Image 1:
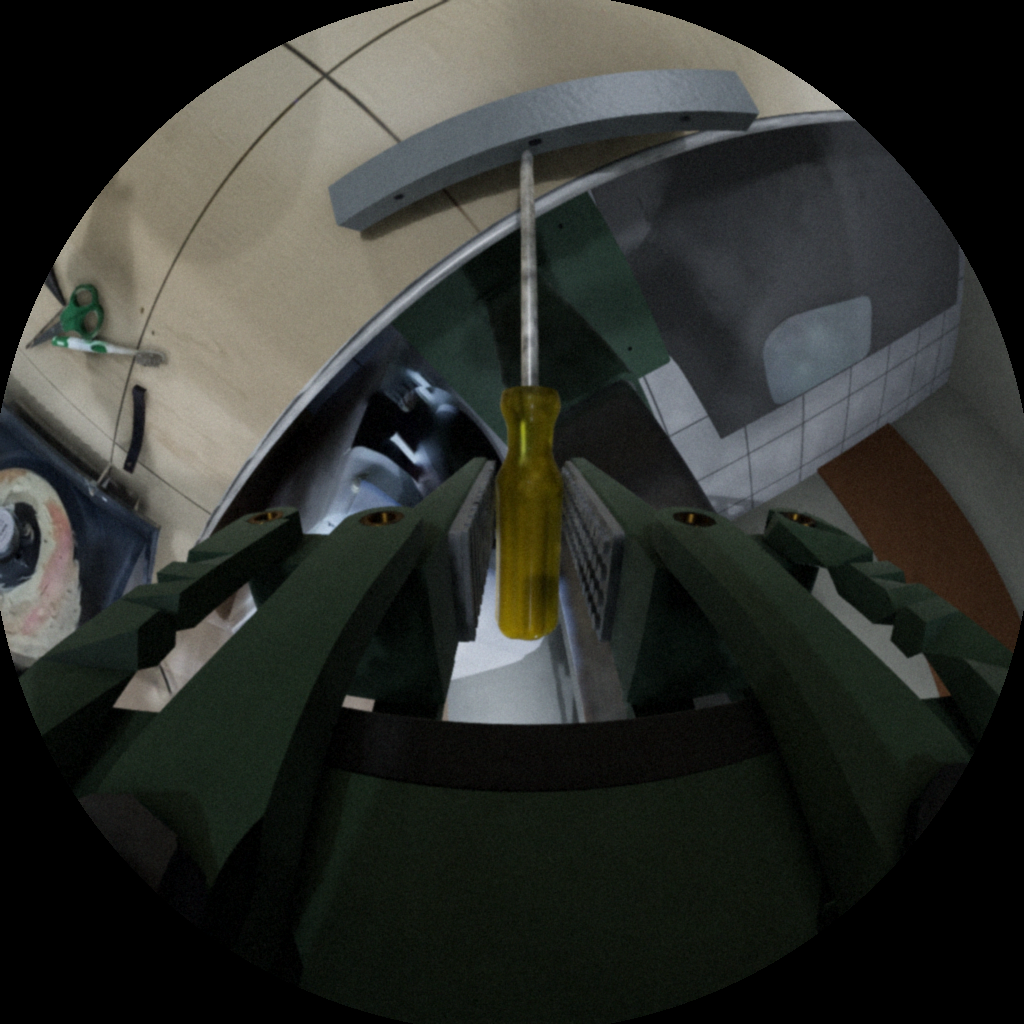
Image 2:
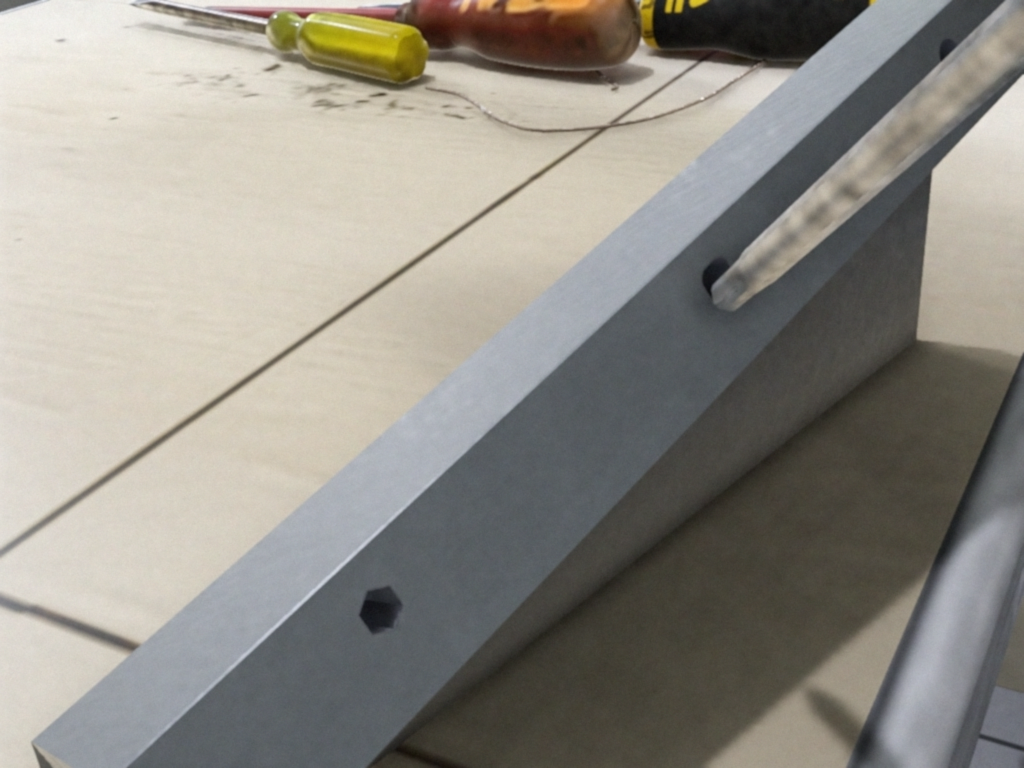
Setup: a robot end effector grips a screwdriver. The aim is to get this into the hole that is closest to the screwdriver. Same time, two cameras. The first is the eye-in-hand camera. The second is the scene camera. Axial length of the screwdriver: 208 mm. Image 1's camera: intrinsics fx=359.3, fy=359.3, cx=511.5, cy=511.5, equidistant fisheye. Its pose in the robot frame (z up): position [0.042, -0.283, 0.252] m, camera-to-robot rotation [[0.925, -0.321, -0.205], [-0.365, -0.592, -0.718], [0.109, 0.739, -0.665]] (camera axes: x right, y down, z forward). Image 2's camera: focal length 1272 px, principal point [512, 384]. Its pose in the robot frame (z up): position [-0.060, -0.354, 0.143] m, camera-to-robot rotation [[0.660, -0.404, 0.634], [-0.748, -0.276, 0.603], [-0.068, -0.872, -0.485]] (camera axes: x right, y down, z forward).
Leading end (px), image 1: [527, 150]
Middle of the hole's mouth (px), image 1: [535, 142]
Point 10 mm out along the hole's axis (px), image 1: [541, 157]
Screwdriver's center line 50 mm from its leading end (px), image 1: [528, 220]
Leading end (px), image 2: [717, 303]
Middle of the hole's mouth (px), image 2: [719, 280]
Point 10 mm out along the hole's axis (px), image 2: [769, 270]
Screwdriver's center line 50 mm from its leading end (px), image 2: [888, 149]
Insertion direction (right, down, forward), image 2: [-0.57, 0.07, 0.82]
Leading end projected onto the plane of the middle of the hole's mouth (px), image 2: [704, 306]
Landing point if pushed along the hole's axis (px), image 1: [525, 146]
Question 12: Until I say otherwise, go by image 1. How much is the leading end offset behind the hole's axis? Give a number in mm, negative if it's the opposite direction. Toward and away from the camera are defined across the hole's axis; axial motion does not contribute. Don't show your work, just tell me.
1.4
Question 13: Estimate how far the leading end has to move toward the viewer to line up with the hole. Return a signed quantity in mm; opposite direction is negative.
1.4
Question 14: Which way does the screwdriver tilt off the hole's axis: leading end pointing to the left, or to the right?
Right
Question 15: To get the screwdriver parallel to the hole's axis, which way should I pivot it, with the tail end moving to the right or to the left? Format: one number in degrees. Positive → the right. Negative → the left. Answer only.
10.3
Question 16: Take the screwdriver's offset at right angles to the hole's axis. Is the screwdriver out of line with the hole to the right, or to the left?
left
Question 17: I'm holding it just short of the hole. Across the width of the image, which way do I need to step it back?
To the right.
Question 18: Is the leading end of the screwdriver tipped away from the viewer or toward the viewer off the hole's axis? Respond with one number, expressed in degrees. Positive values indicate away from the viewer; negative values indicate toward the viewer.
22.4
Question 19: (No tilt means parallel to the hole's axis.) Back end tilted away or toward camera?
toward
